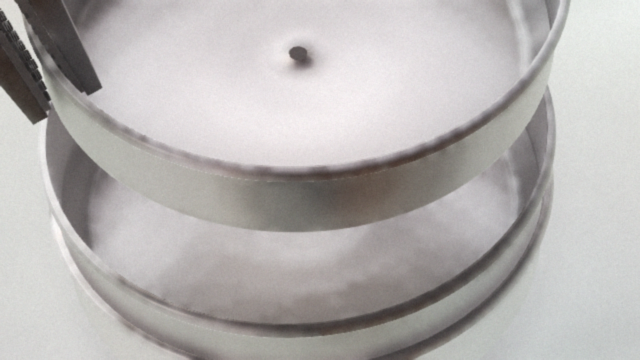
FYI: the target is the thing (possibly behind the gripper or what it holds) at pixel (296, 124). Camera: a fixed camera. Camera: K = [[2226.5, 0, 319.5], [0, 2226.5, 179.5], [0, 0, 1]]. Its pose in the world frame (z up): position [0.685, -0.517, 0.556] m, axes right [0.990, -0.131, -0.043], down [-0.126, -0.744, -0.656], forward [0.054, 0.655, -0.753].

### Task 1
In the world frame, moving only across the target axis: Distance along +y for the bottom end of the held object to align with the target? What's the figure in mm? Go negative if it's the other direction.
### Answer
-6.7
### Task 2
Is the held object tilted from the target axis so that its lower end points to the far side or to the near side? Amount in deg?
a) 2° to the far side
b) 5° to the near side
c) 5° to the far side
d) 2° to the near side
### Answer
a
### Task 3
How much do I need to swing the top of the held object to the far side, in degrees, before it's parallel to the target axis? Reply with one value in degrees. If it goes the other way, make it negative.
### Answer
2
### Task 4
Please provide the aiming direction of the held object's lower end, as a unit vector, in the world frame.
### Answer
[-0.03, 0.03, -1.00]
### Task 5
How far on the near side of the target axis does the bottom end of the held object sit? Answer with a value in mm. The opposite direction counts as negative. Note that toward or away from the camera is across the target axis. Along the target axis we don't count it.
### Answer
-6.8
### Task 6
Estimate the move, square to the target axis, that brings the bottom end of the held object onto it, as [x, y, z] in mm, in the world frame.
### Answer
[-2.5, -6.7, 0.0]
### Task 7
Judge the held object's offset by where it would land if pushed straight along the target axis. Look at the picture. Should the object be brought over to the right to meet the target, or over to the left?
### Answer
left
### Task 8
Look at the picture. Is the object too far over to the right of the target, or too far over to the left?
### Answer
right
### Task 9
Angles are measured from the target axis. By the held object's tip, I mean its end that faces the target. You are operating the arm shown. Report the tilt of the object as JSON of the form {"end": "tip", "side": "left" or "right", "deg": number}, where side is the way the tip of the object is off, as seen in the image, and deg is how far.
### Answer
{"end": "tip", "side": "left", "deg": 2}
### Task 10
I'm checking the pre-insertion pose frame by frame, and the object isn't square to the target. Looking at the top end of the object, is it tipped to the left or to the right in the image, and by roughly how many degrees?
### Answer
To the right, about 2°
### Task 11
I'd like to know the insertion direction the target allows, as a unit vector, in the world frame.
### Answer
[0.00, 0.00, -1.00]
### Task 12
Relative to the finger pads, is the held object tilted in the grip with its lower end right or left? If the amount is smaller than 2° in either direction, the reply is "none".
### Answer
left
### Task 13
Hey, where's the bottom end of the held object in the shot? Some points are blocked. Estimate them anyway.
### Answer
(297, 57)
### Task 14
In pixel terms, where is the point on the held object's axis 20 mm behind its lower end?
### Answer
(296, 10)
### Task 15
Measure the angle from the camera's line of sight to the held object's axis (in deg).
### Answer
43°
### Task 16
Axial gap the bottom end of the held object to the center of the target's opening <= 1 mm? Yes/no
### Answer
no
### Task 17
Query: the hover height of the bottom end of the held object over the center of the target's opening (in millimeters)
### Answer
21.8 mm
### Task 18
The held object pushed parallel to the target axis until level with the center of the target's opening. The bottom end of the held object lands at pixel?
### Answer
(301, 107)
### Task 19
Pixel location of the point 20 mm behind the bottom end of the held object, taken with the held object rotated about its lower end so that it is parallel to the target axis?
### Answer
(294, 9)
